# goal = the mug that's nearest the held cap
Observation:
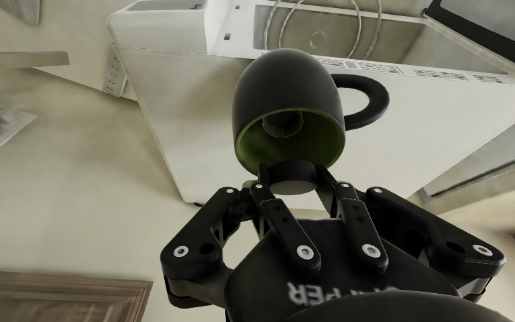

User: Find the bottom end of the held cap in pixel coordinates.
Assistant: [289, 170]
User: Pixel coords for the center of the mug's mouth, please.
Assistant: [288, 152]
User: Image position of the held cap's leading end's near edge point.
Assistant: [288, 159]
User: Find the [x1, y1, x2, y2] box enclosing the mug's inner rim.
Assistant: [238, 110, 340, 179]
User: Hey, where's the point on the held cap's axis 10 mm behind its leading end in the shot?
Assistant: [290, 180]
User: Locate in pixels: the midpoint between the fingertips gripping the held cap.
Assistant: [289, 174]
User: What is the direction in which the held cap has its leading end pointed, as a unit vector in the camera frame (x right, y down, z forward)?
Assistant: [0.00, -0.90, 0.44]
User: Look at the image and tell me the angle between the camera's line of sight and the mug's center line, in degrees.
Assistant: 49
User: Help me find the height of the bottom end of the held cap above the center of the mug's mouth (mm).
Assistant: 6
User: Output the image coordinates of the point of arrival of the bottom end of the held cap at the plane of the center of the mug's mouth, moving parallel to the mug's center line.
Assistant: [289, 164]
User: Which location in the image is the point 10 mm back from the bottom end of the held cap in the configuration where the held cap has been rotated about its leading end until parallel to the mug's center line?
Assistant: [290, 179]
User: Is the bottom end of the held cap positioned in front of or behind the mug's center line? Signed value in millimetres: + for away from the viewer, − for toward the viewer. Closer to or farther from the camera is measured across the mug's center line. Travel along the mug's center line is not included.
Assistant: 17
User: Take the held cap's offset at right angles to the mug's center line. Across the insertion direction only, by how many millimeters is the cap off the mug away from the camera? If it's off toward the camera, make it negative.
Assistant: +17 mm
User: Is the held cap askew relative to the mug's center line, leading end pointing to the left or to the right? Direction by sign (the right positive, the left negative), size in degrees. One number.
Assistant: 1
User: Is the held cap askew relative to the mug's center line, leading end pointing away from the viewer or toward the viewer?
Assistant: Toward
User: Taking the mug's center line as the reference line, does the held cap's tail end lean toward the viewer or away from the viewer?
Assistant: Away
